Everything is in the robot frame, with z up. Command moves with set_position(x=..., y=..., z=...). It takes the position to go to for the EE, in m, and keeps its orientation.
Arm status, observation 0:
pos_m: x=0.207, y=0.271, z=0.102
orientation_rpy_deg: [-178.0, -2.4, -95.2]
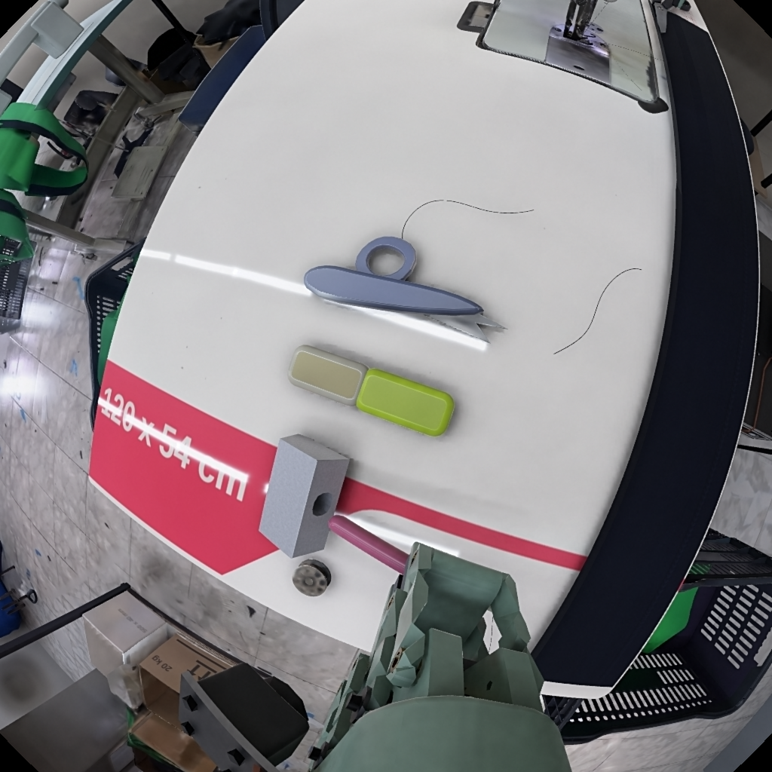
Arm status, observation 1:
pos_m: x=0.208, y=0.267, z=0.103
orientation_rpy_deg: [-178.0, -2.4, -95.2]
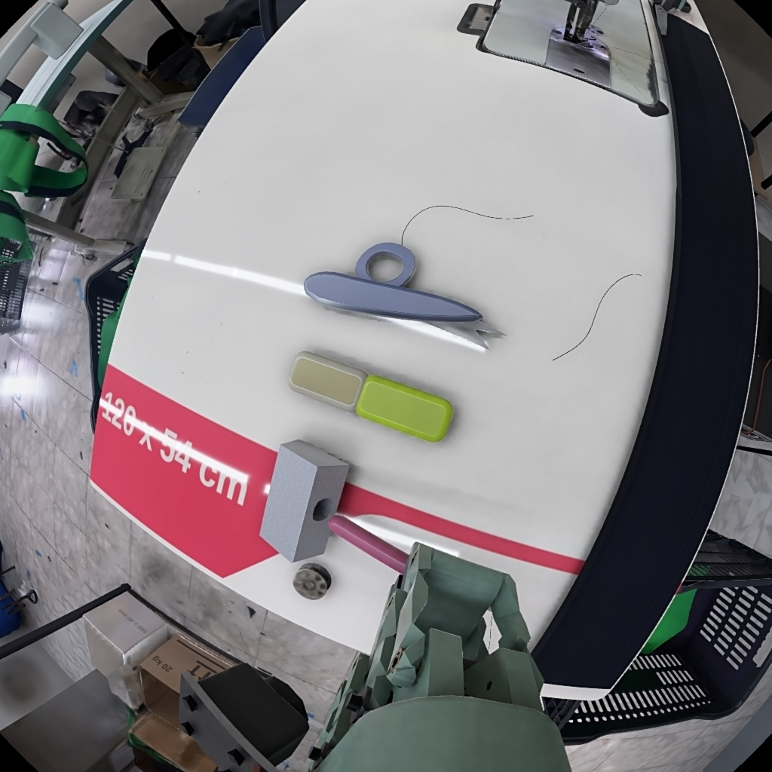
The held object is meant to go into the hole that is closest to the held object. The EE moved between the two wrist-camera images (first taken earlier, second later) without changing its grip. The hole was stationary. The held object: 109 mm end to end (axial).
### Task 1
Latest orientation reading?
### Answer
[-178.0, -2.4, -95.2]
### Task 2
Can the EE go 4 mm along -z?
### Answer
set_position(x=0.208, y=0.267, z=0.099)
